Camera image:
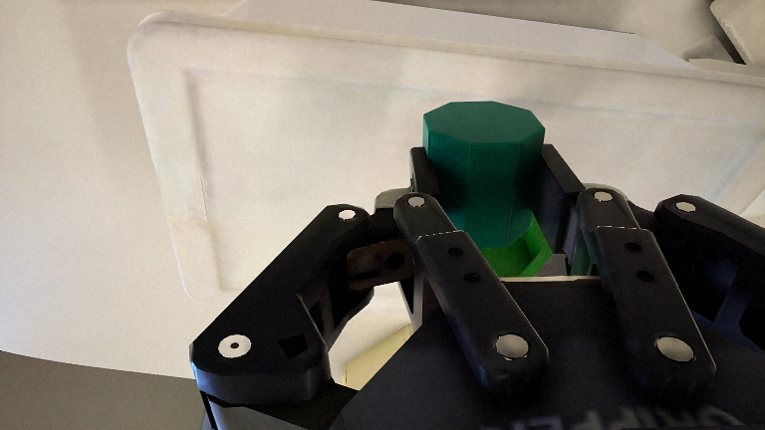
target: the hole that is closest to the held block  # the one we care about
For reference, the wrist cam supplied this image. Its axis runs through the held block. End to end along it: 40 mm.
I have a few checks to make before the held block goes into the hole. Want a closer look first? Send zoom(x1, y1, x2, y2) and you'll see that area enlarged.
zoom(320, 100, 590, 370)
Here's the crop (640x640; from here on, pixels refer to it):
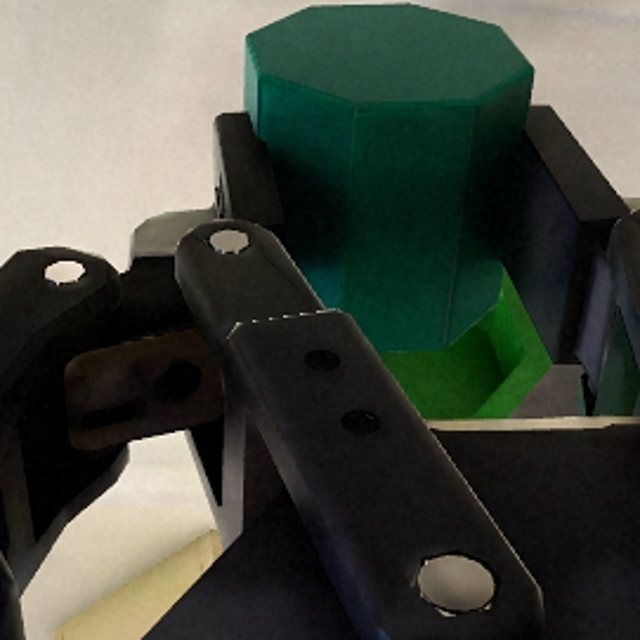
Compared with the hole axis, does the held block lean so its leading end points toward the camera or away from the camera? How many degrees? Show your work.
If it were straight, the held block would be seen about 45° from end-on
It's seen about 57° from end-on
Its rear end leans 57 - 45 = 12° away from the camera, so its leading end points toward the camera
Answer: Toward, 12°
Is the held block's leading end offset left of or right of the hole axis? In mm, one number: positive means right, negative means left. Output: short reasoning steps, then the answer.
Leading end at (365, 284), hole at (395, 327)
Gap along the axis ≈ 12.5 mm
Pushed straight in, it lands at (359, 337)
Its miss has a component of 34.2 px left
Scale that way ≈ 6.11 px/mm
Offset = 34.2 / 6.11 = 5.6 mm
Answer: -5.6
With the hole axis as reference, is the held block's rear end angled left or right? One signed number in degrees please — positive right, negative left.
-1
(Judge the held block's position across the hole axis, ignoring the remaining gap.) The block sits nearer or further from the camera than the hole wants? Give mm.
Nearer, 3.3 mm.
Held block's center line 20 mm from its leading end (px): (374, 173)
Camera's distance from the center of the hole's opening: 19.5 cm
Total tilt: 11°
